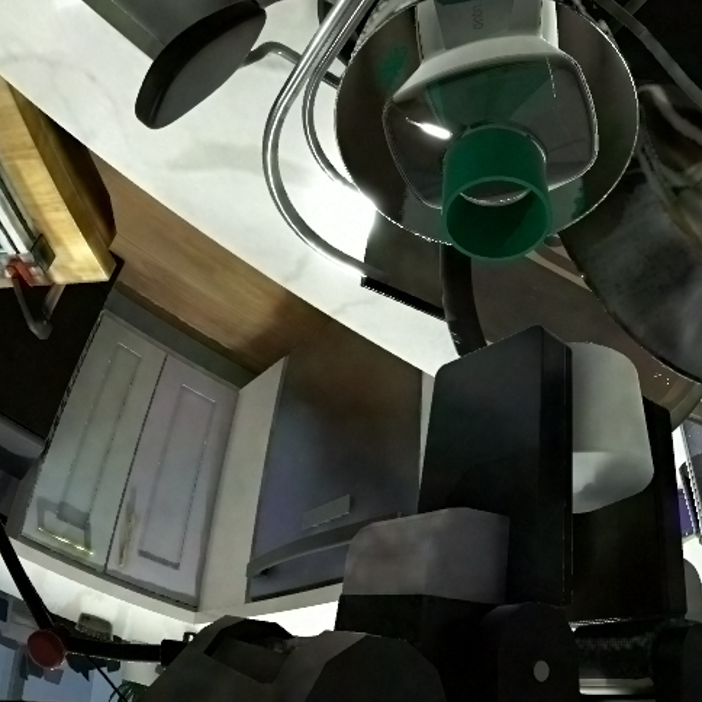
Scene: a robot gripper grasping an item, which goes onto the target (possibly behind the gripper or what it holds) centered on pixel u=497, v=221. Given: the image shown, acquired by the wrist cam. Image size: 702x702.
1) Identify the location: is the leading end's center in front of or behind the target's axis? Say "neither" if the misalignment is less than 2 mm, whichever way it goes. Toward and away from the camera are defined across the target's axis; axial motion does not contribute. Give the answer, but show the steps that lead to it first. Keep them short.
Leading end at [565, 385], target at [497, 221]
Gap along the axis ≈ 28.8 mm
Pushed straight on, it lands at [547, 261]
Its miss has a component of 45.7 px away from the viewer
Scale that way ≈ 3.92 px/mm
Offset = 45.7 / 3.92 = 11.7 mm
=> Behind
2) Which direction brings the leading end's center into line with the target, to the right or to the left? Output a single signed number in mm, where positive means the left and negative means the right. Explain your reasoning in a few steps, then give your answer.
Leading end at [565, 385], target at [497, 221]
Gap along the axis ≈ 28.8 mm
Pushed straight on, it lands at [547, 261]
Its miss has a component of 45.7 px to the right
Scale that way ≈ 5.35 px/mm
Offset = 45.7 / 5.35 = 8.5 mm
=> +8.5
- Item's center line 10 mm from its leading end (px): [570, 439]
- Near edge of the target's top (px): [490, 176]
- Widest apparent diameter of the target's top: 111 px
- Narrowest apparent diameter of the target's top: 84 px
